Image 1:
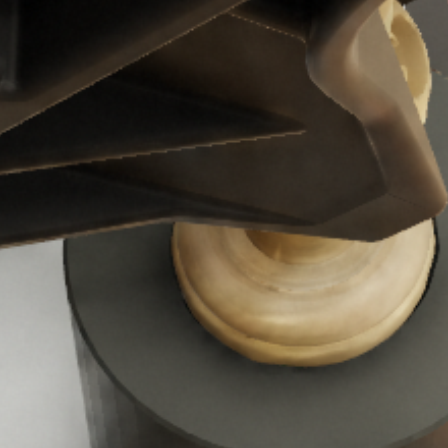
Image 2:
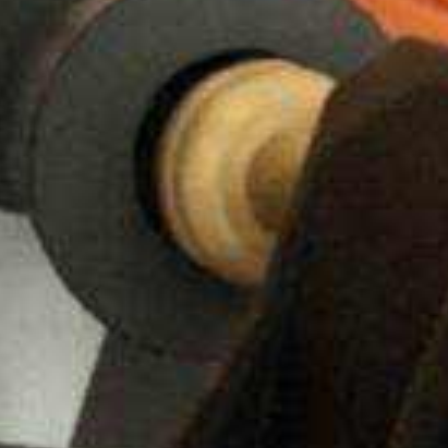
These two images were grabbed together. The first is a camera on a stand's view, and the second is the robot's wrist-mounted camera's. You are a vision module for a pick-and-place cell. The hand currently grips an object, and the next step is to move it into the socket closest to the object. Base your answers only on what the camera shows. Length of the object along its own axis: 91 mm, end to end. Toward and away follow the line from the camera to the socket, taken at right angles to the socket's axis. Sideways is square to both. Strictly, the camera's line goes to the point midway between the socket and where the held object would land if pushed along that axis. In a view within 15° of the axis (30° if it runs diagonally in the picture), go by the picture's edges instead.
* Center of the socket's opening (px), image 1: [303, 242]
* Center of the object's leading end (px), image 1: [302, 248]
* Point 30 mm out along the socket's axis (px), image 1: [299, 116]
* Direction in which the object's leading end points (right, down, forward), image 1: [0.00, 0.39, 0.92]
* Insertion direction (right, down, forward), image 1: [0.02, 0.46, 0.89]
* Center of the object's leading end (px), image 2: [261, 170]
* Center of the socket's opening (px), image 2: [248, 163]
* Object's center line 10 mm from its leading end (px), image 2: [291, 181]
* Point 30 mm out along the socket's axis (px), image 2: [327, 195]
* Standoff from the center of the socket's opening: 2 mm
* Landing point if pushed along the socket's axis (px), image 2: [258, 168]
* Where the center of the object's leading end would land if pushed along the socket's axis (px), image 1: [302, 254]

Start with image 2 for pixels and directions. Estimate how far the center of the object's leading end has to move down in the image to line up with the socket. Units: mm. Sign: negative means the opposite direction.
0

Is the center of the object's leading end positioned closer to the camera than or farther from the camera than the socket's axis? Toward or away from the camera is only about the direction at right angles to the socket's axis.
Farther

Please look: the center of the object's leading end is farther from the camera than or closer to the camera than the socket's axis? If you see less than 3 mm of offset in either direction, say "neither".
neither

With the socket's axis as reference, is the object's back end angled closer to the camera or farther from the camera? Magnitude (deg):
Farther, 5 deg
